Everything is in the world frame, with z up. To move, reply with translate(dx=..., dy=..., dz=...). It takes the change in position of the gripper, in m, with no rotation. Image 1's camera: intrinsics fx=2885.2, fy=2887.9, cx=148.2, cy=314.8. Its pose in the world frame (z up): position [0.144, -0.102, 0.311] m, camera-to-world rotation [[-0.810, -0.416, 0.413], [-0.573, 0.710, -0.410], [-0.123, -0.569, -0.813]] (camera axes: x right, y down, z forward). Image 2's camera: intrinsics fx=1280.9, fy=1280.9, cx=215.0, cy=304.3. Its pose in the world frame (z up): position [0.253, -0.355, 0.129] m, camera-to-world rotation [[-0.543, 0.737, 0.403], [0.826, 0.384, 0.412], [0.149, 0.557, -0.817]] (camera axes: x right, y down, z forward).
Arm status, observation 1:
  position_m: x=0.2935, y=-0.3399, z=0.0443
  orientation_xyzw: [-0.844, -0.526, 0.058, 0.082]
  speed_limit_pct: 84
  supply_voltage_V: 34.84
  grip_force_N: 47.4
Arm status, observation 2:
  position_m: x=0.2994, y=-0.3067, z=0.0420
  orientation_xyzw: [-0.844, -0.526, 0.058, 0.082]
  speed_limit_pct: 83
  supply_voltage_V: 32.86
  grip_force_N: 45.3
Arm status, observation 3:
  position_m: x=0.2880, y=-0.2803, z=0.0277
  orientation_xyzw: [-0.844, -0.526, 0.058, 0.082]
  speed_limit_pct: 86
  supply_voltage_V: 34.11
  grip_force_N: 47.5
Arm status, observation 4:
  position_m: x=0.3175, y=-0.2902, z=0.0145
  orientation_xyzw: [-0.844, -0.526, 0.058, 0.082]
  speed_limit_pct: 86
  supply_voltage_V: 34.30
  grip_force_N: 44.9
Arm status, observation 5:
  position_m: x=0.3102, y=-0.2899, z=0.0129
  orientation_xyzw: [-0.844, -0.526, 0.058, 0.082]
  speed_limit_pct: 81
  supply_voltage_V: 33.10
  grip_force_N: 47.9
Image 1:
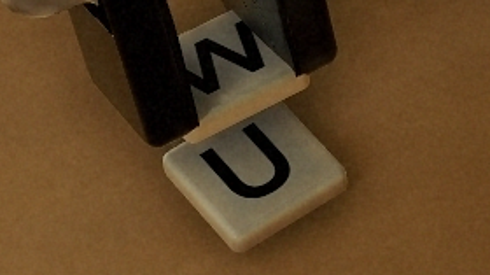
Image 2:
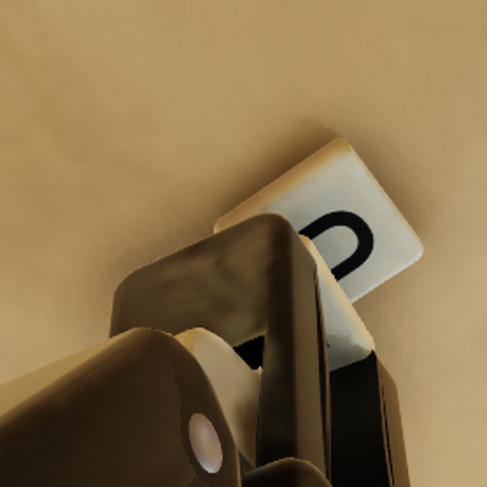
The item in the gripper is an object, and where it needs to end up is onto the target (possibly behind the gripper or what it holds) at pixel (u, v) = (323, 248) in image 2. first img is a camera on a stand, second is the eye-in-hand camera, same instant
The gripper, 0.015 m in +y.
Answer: translate(dx=0.0000, dy=0.0150, dz=0.0000)
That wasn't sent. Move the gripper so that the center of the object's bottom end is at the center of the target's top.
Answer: translate(dx=-0.0073, dy=0.0046, dz=-0.0072)
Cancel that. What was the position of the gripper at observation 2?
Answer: x=0.2994, y=-0.3067, z=0.0420
